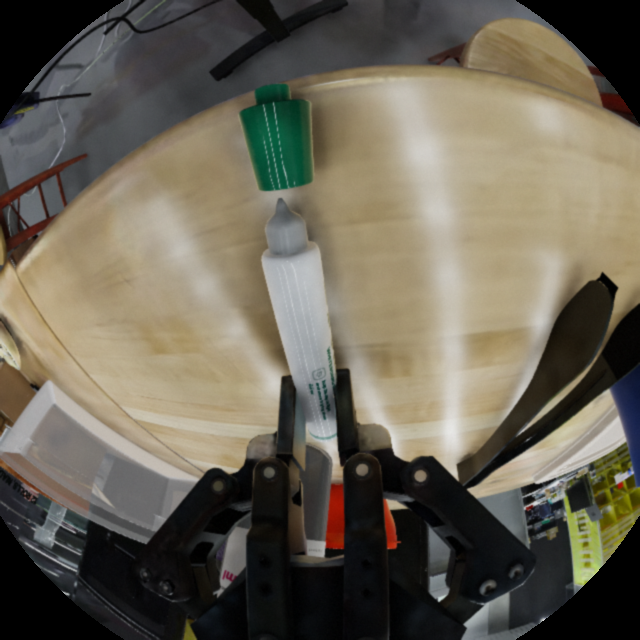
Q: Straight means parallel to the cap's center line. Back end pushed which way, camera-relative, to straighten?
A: Away from the camera.
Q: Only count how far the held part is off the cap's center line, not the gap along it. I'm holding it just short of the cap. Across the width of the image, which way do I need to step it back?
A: To the right.
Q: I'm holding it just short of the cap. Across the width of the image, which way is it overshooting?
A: To the left.
